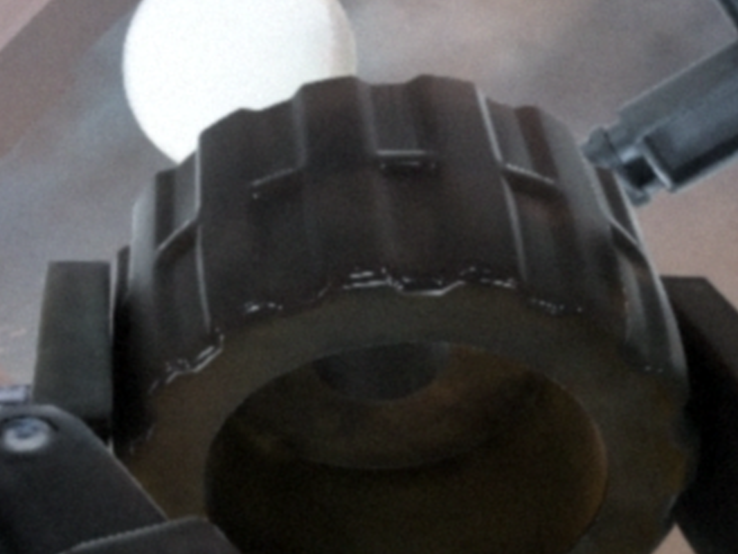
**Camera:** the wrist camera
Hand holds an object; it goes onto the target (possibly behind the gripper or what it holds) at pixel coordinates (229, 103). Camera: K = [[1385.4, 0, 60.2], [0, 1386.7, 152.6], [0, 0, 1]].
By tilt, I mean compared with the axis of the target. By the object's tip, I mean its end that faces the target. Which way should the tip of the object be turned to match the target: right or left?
Right
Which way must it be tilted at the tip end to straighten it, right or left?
right
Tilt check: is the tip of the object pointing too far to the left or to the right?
left
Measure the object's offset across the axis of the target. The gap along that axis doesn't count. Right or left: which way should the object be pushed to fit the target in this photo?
It should be pushed to the left.
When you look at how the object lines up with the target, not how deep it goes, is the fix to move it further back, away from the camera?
No
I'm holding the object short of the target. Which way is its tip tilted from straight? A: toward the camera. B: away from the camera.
A
